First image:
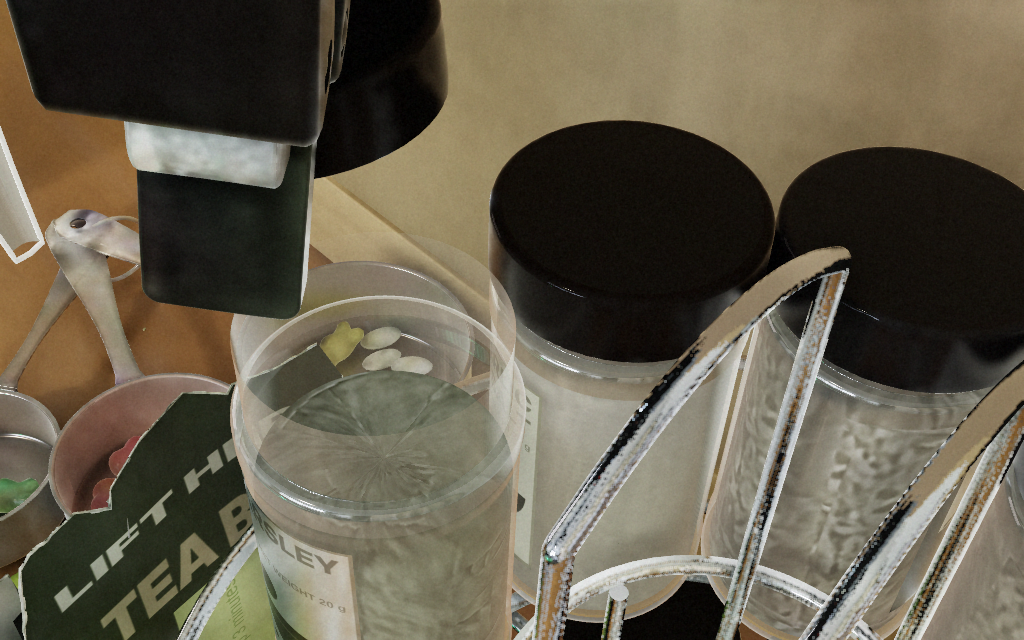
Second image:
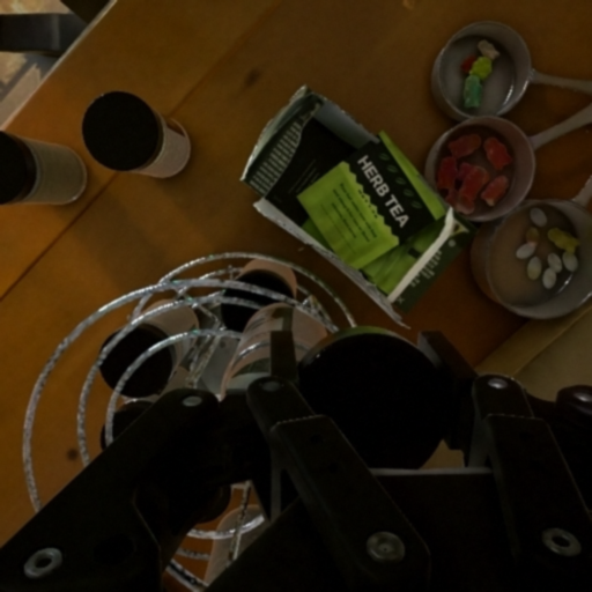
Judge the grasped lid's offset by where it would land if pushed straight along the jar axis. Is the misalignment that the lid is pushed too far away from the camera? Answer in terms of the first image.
Yes
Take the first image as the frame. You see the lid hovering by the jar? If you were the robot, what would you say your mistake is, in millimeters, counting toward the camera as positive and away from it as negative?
-28.5 mm
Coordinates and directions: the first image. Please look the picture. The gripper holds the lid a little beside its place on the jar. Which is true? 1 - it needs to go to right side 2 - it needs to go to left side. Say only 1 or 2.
1
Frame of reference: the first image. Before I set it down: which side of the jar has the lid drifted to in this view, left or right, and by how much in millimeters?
Left, 8.2 millimeters
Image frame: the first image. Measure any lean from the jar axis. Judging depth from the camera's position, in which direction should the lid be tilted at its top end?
Toward the camera's position
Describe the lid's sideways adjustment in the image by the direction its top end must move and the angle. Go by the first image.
Right, 4°
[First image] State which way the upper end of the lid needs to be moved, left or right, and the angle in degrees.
Right, 4 degrees
